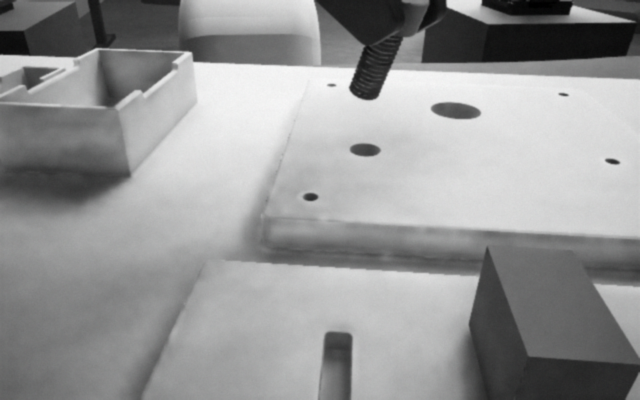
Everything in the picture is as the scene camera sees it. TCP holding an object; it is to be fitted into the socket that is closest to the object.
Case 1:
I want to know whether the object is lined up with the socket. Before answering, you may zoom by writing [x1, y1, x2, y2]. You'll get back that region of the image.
[250, 20, 440, 210]
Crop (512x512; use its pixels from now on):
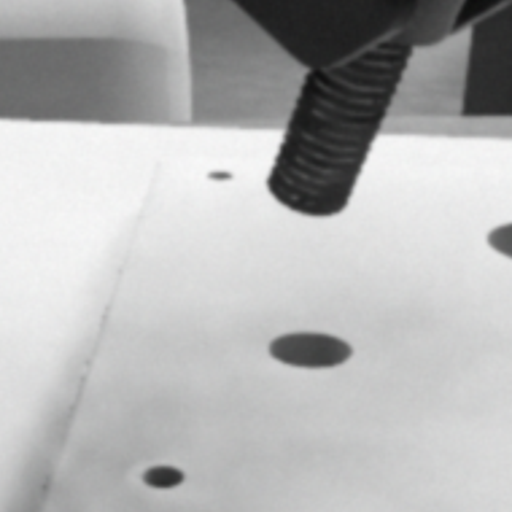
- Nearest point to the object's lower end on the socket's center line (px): (321, 190)
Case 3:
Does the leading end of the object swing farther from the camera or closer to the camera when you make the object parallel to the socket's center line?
Closer
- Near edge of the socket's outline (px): (309, 366)
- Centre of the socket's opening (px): (310, 349)
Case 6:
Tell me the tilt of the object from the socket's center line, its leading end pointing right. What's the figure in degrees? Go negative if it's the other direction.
-16
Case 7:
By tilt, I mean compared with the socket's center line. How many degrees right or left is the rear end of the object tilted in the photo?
16° right.
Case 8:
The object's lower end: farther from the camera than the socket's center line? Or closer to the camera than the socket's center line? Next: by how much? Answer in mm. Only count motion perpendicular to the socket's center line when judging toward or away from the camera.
1.5 mm closer
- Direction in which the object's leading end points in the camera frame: [-0.27, 0.67, 0.69]
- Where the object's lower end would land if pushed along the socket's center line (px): (295, 353)
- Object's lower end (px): (305, 194)
